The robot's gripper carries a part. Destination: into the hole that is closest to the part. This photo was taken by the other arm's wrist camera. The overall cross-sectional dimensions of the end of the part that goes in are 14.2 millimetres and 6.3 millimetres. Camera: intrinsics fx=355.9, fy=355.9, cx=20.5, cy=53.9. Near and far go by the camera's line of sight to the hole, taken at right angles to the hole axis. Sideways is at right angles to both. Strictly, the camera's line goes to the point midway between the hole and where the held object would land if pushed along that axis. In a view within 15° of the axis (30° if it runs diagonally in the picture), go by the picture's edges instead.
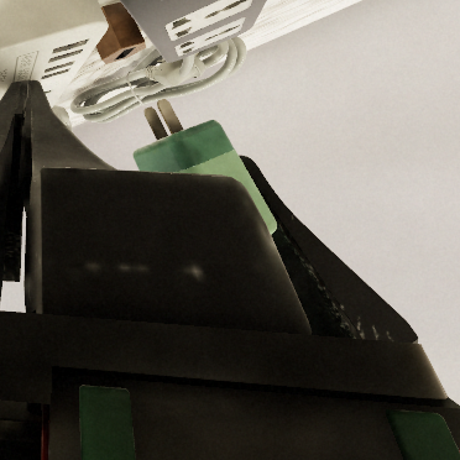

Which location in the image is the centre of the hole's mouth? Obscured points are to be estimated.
x=124, y=53
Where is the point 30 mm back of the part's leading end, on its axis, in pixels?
x=185, y=165
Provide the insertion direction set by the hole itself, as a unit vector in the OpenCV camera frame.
[-0.31, -0.90, 0.31]
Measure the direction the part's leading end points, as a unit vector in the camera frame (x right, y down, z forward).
[-0.34, -0.87, 0.35]
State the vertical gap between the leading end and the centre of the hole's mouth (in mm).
29.7 mm
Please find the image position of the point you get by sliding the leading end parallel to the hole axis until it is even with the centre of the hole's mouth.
x=128, y=48
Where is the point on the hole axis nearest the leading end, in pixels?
x=148, y=107
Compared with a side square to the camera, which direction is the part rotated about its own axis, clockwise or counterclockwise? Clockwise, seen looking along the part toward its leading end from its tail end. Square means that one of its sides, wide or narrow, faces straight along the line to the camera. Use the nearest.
Clockwise
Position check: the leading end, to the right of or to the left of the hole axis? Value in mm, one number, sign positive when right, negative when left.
+3.0
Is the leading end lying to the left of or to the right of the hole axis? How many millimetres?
Right, 3.0 mm
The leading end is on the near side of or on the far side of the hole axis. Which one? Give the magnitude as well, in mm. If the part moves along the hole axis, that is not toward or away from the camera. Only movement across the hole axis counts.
Unclear from this view: probably between 14.0 mm to the near side and 1.0 mm to the near side. I'd look again from closer, or from another side.
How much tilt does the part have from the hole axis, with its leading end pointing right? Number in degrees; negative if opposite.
-2
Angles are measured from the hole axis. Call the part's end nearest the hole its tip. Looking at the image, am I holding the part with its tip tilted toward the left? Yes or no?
Yes
